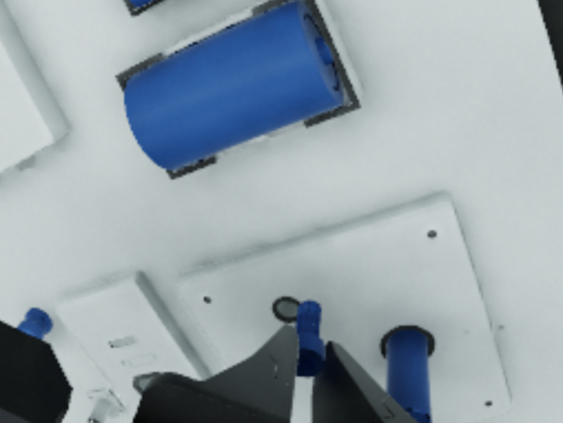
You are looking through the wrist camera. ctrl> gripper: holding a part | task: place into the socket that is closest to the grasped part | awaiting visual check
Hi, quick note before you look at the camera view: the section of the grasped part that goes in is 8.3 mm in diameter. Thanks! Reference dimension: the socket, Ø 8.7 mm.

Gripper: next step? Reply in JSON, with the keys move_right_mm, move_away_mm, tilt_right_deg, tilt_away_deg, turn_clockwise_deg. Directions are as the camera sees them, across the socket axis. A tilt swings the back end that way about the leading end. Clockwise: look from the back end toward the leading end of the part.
{"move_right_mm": -7.7, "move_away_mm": 11.8, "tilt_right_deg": -4, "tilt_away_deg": 2, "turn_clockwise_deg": 0}
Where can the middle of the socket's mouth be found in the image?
(288, 309)
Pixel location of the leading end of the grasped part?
(309, 309)
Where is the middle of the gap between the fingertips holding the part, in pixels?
(310, 342)
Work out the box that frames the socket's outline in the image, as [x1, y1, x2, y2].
[276, 300, 299, 318]
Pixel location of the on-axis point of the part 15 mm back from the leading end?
(307, 336)
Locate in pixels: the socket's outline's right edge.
(299, 312)
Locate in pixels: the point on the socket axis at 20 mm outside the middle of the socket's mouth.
(279, 344)
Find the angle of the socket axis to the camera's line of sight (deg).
40
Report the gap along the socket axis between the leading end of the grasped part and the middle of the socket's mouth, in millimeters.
11.0
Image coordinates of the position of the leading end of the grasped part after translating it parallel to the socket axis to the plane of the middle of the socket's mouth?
(313, 290)
